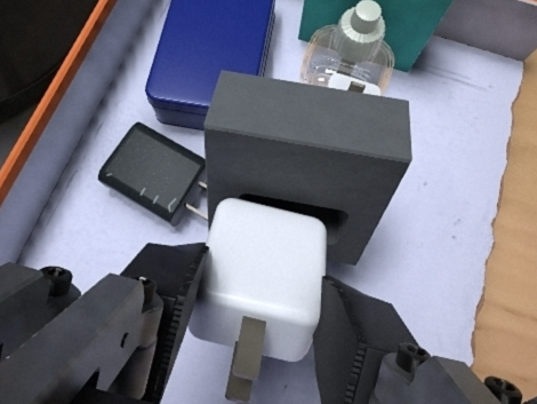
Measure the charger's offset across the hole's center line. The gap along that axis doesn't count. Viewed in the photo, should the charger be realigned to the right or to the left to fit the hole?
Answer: Right
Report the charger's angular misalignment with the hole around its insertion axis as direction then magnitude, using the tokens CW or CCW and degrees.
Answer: CW 5
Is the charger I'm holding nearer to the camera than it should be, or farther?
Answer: It's nearer than it should be.
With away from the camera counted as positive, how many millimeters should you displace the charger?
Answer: 5.2 mm
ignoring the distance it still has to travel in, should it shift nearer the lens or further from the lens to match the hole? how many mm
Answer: further from the lens, 5.2 mm
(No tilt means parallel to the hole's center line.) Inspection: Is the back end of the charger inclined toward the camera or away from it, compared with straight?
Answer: The back end is inclined 15° toward the camera.
